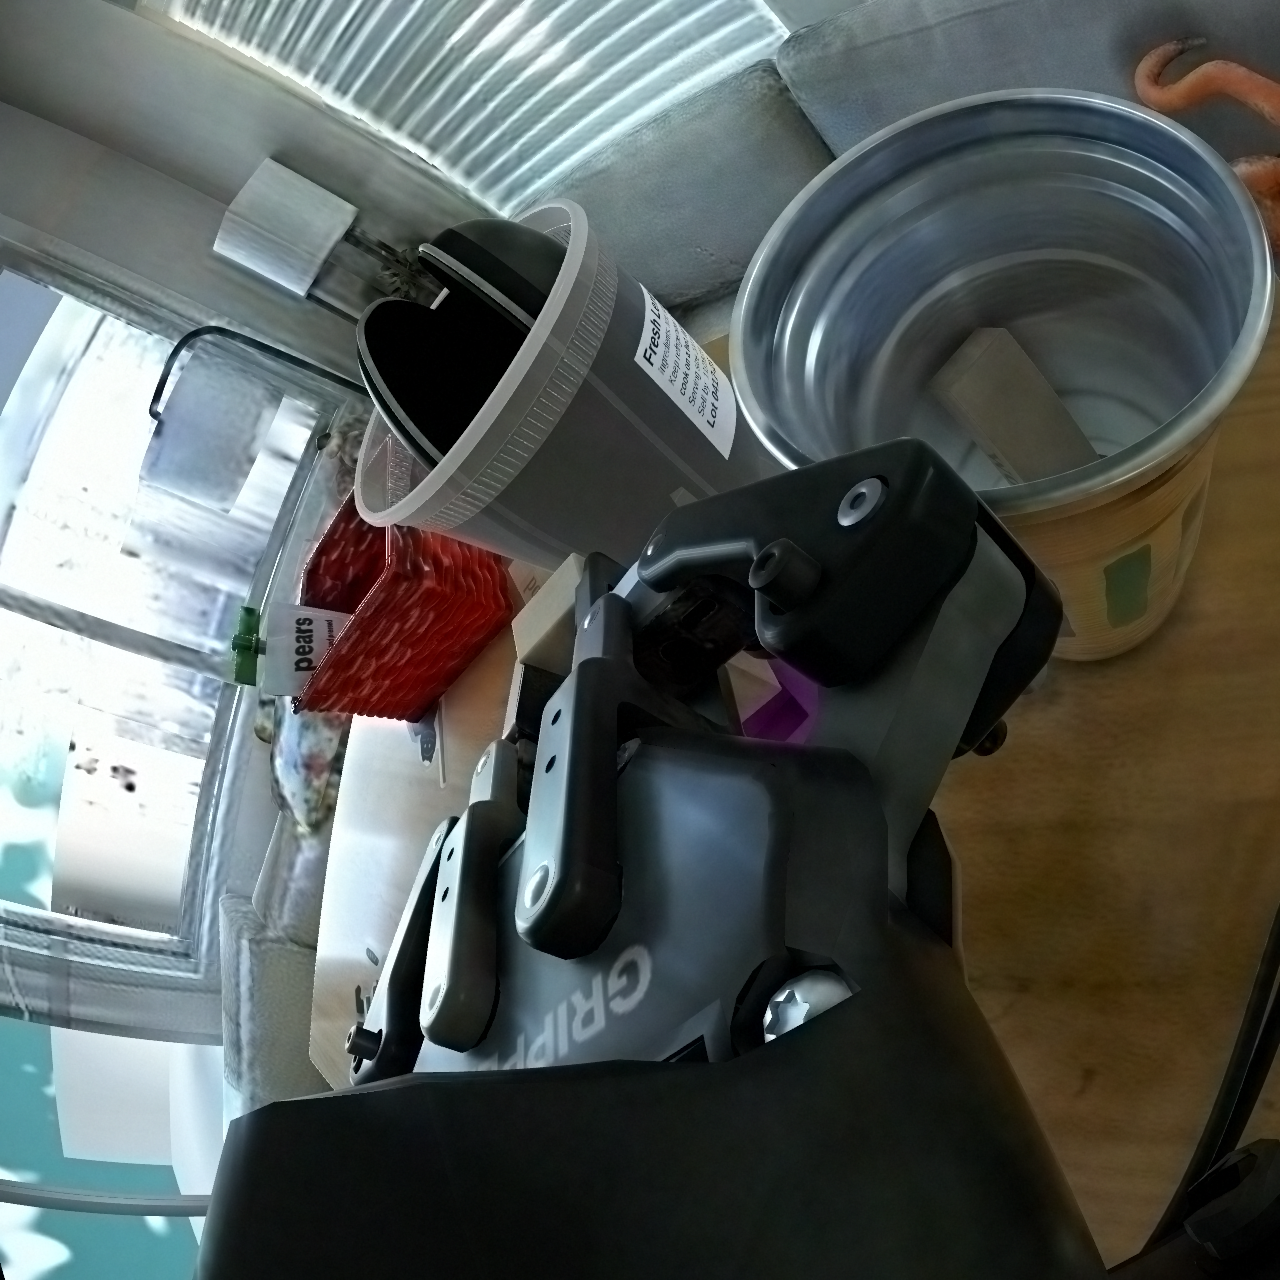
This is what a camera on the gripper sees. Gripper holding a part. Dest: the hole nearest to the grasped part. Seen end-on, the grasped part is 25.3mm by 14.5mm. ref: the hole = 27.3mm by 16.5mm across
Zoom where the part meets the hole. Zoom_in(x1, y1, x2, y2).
zoom_in(510, 530, 910, 930)
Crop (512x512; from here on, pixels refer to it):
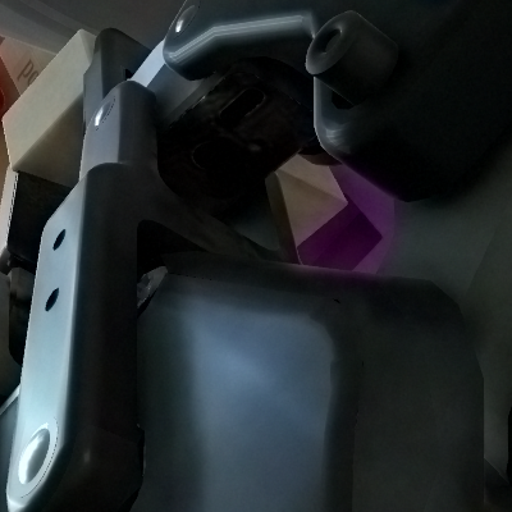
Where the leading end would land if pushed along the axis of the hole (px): (314, 220)
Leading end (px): (298, 214)
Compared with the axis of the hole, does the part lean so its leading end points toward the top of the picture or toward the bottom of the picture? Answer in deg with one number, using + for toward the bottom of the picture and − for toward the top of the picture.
2
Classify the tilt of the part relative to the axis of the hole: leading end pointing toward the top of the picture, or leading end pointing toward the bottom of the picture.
Down
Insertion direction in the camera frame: [0.67, 0.29, 0.68]
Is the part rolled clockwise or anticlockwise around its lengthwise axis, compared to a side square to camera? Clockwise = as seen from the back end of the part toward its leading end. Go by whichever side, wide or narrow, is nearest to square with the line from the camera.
Clockwise
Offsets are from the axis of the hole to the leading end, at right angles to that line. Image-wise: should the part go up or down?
Down
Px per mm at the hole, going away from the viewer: 3.4
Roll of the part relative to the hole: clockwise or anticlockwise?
Clockwise
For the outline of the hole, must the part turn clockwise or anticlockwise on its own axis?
Anticlockwise
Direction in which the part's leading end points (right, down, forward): [0.71, 0.33, 0.63]
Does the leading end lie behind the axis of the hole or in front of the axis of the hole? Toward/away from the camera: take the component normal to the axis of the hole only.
Behind
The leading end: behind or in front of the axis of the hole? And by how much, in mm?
Behind, 6.8 mm
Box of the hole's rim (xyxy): [271, 191, 383, 318]
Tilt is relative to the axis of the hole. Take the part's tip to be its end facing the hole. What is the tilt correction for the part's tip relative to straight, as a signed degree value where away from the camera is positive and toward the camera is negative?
+4°
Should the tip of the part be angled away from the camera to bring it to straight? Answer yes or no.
yes
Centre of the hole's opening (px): (325, 254)
